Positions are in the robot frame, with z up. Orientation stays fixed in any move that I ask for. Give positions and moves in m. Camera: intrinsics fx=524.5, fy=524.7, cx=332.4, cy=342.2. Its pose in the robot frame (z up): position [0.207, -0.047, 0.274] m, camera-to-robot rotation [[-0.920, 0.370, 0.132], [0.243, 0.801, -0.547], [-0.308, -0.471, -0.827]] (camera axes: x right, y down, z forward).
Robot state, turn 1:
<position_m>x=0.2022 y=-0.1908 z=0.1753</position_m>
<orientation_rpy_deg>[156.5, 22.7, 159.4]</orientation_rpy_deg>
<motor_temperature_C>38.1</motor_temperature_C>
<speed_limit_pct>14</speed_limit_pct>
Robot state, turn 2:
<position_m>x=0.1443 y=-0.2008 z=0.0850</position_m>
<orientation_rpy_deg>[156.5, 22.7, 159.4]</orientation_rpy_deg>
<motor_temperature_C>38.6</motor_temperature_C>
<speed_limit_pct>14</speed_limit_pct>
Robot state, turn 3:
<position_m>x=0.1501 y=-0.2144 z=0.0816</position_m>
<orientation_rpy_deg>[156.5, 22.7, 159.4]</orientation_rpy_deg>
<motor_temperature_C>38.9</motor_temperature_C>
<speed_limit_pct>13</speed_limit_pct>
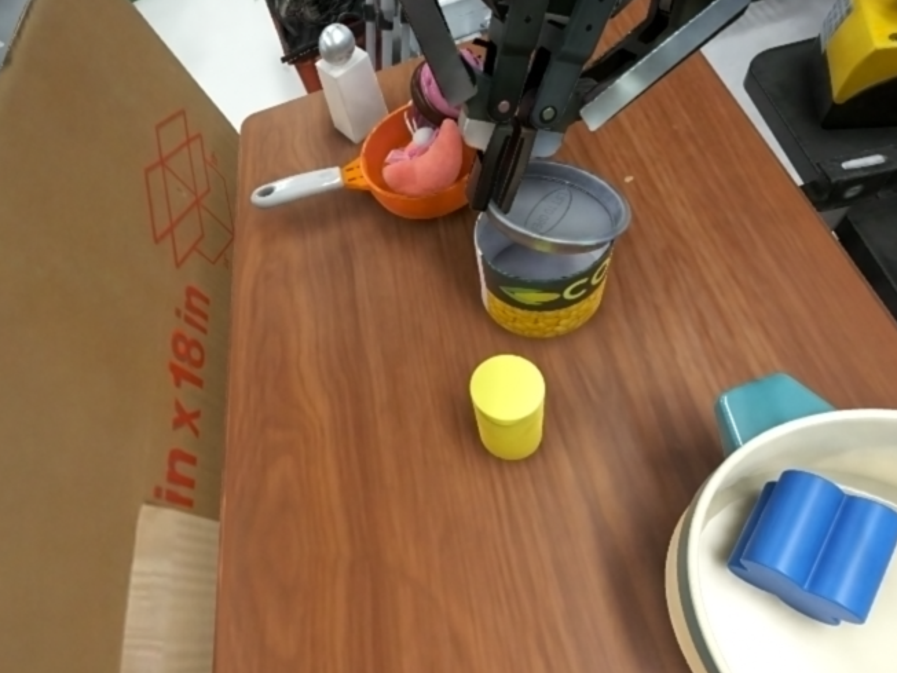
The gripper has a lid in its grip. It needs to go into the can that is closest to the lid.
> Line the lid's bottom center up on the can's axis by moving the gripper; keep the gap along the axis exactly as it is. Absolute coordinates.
x=0.1508 y=-0.2177 z=0.0816
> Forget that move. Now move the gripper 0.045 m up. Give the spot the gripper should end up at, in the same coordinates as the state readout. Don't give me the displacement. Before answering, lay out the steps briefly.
Now at x=0.1501 y=-0.2144 z=0.0816
Move by x=0.0000 y=0.0000 z=0.0450
x: 0.1501 + 0.0000 = 0.1501
y: -0.2144 + 0.0000 = -0.2144
z: 0.0816 + 0.0450 = 0.1266
Final answer: x=0.1501 y=-0.2144 z=0.1266
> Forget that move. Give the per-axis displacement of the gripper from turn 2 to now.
x=0.0058 y=-0.0136 z=-0.0034
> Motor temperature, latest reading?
38.9 C
